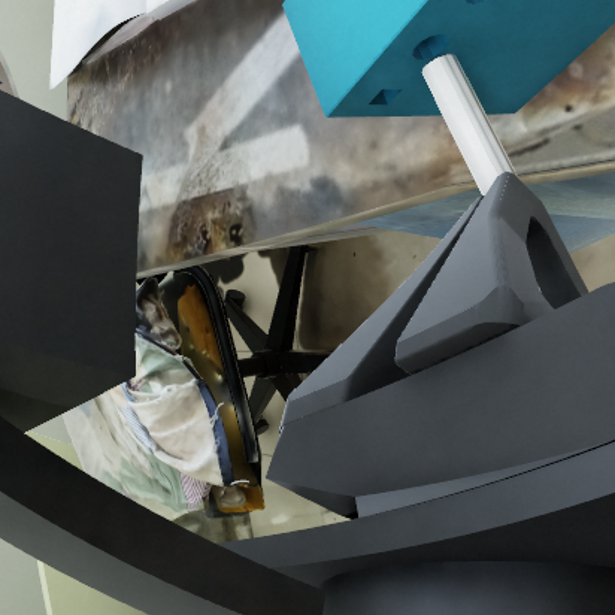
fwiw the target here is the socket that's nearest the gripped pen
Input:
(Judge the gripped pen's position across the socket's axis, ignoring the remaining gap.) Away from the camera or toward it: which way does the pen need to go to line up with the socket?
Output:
toward

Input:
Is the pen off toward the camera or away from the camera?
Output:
away from the camera
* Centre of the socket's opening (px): (431, 47)
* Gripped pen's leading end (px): (439, 65)
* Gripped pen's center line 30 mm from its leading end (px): (489, 163)
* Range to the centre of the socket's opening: 18.5 cm

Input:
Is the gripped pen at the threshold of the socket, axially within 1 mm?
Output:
No
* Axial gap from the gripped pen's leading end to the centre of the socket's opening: 5 mm
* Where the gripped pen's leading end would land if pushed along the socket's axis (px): (431, 50)
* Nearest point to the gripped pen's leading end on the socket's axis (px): (438, 61)
